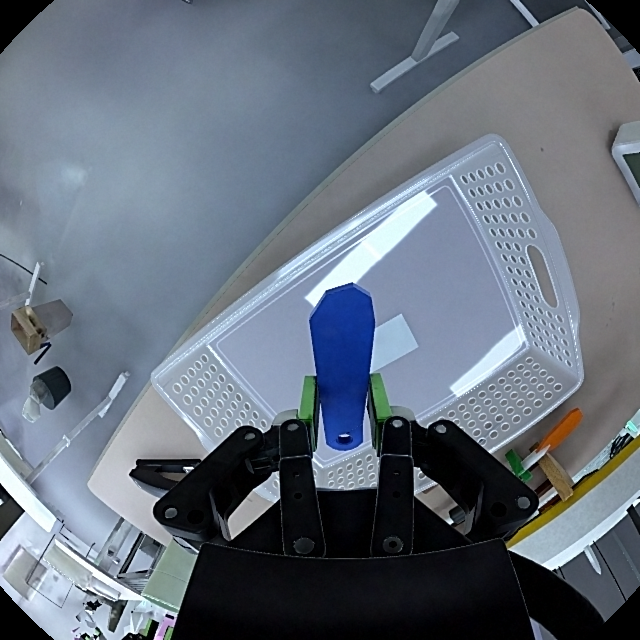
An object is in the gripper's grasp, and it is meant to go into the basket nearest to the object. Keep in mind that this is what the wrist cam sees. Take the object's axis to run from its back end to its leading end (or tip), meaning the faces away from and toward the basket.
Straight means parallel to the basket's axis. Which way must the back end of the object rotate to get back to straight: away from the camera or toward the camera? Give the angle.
Toward the camera, 7°
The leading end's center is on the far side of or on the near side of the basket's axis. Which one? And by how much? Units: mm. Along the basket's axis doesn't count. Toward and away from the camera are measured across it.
Near side, 28.1 mm
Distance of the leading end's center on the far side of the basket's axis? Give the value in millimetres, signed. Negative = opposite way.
-28.1
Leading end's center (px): (346, 378)
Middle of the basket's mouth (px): (398, 395)
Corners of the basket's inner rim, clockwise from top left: (154, 379), (497, 139), (580, 382), (317, 526)
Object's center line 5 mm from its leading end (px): (346, 384)
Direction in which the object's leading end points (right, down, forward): [0.03, -0.43, 0.90]
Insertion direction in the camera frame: [0.05, -0.32, 0.95]
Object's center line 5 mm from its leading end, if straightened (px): (346, 383)
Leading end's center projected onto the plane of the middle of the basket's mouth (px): (345, 368)
